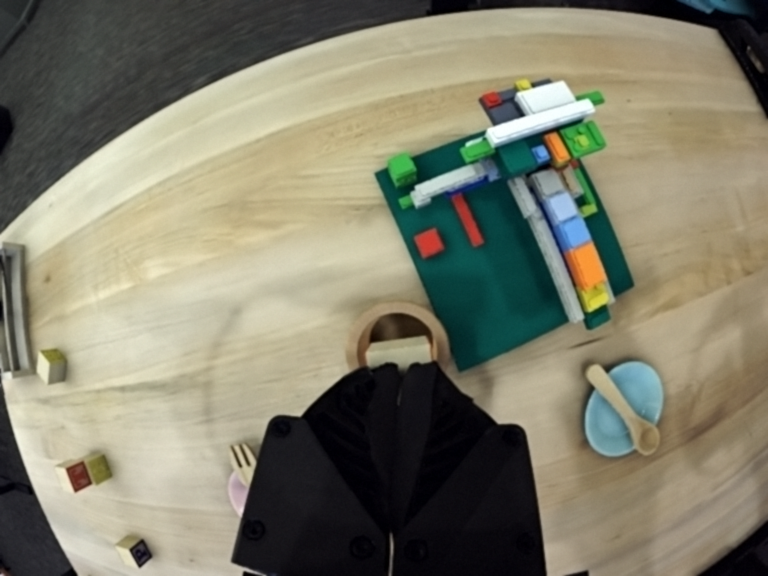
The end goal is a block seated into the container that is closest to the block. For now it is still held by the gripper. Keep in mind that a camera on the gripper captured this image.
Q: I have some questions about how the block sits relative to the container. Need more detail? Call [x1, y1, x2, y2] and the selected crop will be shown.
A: [310, 280, 490, 460]
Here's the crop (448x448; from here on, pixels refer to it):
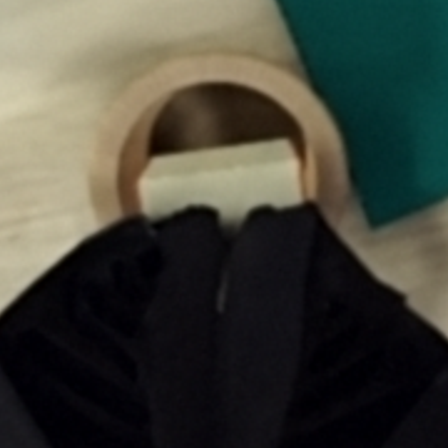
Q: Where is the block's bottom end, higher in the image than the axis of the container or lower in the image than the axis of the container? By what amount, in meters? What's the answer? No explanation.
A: 0.0058 m lower
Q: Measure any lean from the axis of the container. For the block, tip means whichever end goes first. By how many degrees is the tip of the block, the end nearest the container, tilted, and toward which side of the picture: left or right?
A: 2° to the left
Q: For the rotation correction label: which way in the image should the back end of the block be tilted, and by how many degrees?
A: Left, 2°
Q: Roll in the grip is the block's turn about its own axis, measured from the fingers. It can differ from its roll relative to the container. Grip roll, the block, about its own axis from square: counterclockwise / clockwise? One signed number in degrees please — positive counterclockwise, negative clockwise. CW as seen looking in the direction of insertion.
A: 10
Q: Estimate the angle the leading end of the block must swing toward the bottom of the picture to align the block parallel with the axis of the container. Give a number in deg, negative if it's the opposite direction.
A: 2
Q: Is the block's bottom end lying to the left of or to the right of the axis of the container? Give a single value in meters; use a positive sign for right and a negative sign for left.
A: 0.0032
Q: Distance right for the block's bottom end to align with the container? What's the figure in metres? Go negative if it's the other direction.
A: -0.0032
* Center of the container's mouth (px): [216, 181]
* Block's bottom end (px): [229, 214]
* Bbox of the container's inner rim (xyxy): [118, 81, 316, 276]
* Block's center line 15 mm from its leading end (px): [229, 230]
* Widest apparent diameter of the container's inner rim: 200 px
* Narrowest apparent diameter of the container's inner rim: 194 px
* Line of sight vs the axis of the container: 9 degrees
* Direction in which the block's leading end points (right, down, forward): [0.06, 0.01, 1.00]
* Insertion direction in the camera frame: [0.09, 0.03, 1.00]
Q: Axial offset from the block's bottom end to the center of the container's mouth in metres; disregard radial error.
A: Hard to tell when looking along the axis: roughly 0.0000 to 0.0200 m. A side view would settle it.
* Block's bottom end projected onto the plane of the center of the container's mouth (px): [231, 207]
